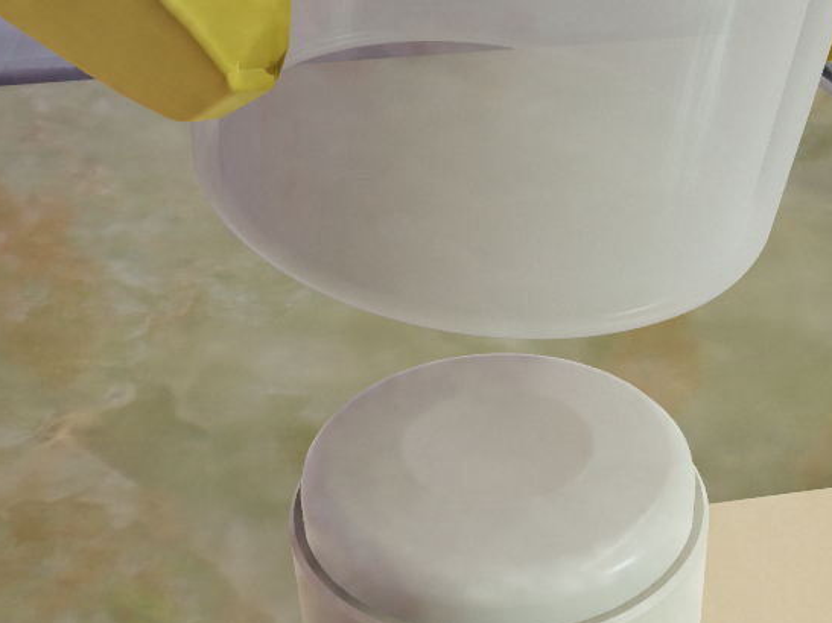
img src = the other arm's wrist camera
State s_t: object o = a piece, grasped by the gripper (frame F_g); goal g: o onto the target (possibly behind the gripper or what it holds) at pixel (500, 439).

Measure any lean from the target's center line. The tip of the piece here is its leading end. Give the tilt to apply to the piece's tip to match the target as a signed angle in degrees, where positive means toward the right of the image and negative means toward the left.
+7°
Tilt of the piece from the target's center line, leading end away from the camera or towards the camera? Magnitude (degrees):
Away, 8 deg
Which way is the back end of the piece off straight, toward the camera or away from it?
Toward the camera, by 8°.
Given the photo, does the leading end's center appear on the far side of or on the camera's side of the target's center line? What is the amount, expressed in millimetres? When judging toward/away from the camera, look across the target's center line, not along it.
Camera's side, 0.2 mm
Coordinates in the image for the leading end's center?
[488, 164]
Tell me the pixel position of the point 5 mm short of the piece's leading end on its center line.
[502, 59]
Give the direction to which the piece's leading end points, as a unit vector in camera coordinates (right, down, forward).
[-0.13, 0.73, 0.68]
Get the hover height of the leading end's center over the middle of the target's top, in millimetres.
15.2 mm
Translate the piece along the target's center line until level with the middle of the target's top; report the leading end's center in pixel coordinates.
[493, 442]
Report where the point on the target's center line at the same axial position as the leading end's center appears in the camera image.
[496, 163]
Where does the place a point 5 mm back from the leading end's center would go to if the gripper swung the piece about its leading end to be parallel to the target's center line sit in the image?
[487, 52]
